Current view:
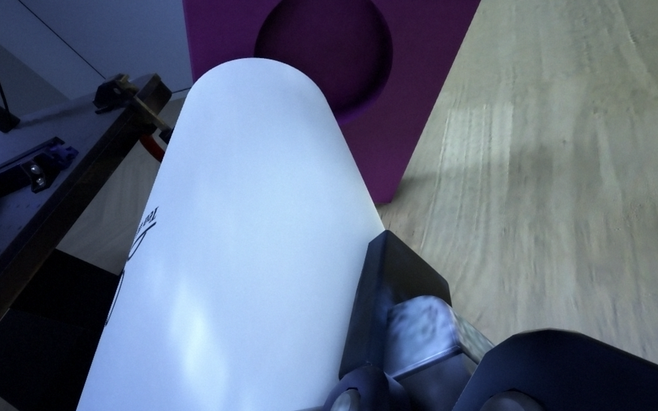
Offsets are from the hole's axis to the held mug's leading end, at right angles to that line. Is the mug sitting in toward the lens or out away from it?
out

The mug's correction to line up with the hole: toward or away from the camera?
Toward

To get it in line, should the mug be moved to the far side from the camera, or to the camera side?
To the camera side, 10.8 mm.

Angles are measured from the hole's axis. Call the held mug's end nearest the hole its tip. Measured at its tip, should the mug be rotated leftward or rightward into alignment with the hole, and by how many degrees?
Leftward, 2°

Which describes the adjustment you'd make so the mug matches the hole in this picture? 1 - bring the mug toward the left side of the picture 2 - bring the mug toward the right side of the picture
2

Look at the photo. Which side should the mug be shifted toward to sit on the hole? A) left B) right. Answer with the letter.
B

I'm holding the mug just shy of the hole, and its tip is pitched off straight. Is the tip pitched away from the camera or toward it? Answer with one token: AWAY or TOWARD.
TOWARD

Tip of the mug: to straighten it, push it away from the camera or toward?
Away
